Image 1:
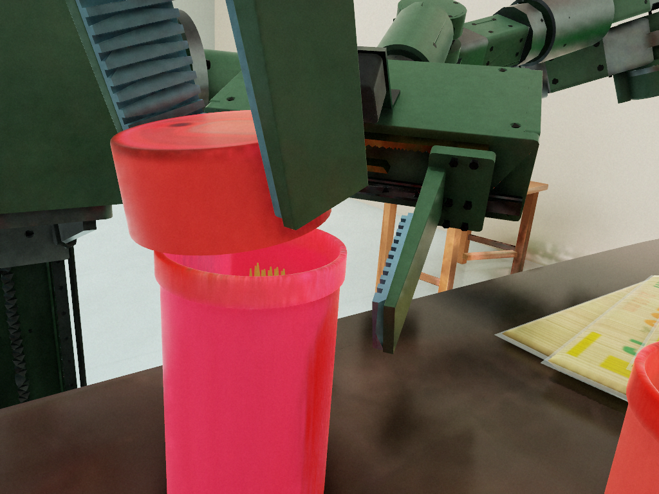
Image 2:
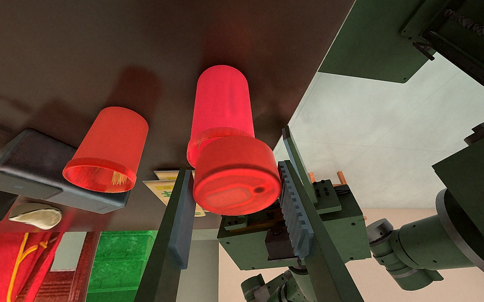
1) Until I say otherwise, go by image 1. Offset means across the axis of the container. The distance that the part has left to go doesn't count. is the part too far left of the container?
yes

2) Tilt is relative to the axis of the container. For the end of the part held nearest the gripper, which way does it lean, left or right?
left

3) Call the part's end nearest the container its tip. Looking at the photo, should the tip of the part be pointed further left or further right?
It should be pointed further left.

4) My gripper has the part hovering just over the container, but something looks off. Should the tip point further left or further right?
Further left.

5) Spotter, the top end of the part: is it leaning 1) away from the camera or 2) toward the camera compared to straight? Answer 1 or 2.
2

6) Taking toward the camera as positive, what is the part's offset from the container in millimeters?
-6.3 mm
